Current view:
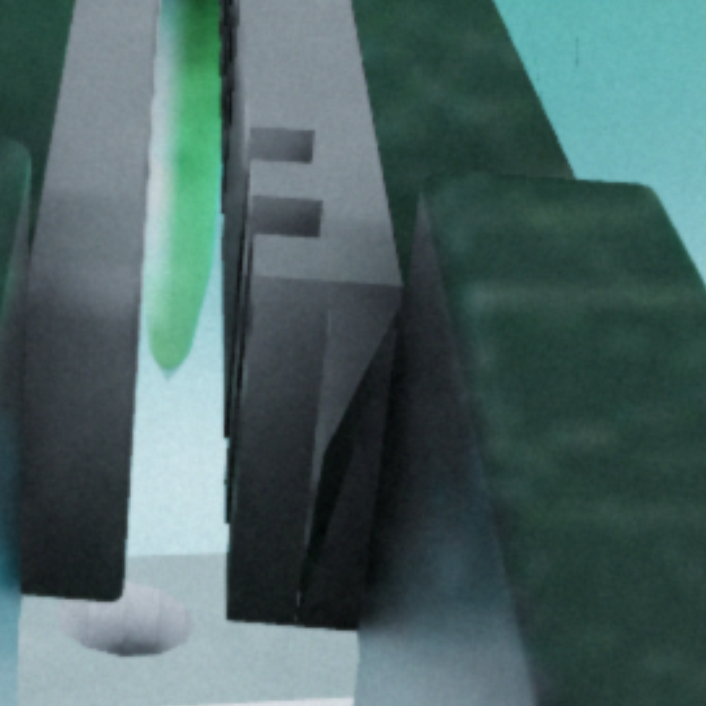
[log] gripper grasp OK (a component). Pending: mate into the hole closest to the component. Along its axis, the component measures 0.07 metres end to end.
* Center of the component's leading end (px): (167, 383)
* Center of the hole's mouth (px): (124, 617)
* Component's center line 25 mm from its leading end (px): (189, 53)
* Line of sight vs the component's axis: 50°
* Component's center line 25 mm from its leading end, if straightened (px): (197, 11)
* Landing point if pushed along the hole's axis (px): (148, 621)
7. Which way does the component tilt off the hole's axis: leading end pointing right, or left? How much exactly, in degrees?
Right, 1°
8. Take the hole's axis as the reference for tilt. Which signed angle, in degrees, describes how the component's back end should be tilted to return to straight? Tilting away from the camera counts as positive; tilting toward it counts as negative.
+18°
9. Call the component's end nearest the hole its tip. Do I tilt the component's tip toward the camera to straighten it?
Yes.
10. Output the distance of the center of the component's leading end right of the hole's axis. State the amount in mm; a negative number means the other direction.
+1.6
